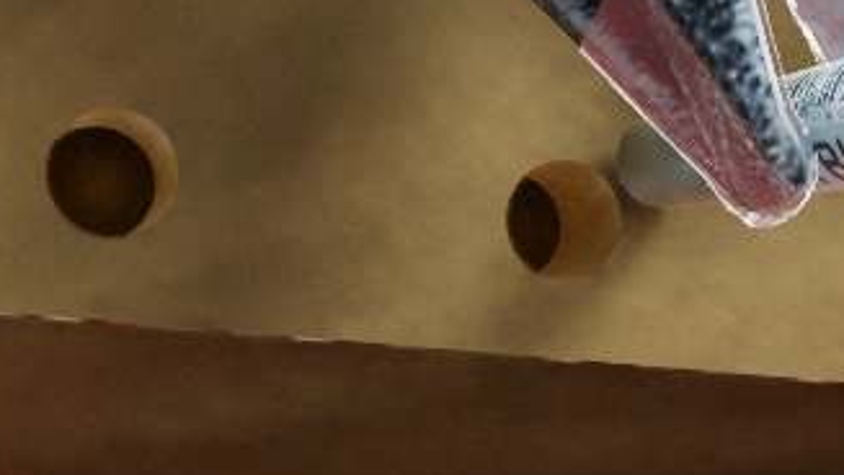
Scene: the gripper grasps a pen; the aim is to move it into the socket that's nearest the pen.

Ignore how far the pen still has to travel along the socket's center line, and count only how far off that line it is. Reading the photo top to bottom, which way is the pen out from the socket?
Toward the top

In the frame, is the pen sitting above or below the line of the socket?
Above

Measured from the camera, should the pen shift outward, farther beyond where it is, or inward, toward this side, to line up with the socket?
Inward

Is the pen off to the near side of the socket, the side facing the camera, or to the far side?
far

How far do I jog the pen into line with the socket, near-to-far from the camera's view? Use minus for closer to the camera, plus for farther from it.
-9.2 mm
